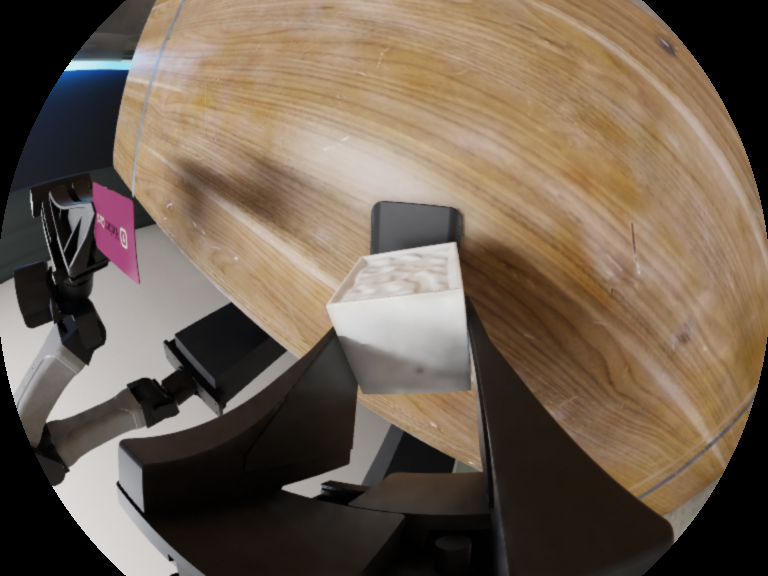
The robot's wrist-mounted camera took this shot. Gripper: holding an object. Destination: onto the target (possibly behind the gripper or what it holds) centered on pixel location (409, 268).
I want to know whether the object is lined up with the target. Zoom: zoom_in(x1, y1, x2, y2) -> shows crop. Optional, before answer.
zoom_in(290, 140, 530, 380)
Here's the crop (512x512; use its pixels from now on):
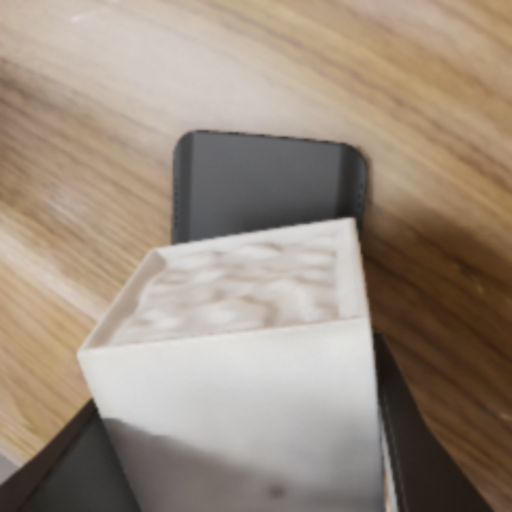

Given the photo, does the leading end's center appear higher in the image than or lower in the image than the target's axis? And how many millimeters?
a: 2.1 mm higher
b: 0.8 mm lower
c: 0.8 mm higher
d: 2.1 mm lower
d

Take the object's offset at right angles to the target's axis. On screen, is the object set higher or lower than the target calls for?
lower

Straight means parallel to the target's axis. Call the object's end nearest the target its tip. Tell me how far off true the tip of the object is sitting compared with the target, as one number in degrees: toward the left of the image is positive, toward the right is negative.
9.4°

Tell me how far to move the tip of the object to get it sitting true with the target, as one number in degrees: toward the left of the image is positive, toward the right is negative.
-9.4°

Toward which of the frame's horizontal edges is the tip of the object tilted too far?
Toward the top edge

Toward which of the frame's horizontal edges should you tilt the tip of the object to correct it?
Toward the bottom edge

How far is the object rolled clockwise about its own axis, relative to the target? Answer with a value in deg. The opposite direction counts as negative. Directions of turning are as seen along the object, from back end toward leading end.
-14.6

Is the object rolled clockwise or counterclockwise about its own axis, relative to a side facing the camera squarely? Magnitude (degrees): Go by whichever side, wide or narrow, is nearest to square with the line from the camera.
counterclockwise, 19.9°
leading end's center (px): [269, 324]
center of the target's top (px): [255, 274]
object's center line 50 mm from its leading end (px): [245, 447]
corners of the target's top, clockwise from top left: [187, 129], [348, 144], [315, 408], [179, 379]
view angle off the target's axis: 23.2°
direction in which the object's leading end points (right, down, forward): [0.20, -0.47, 0.86]
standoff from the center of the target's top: 34.2 mm
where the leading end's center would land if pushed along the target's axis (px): [295, 285]
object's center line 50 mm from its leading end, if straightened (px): [204, 418]
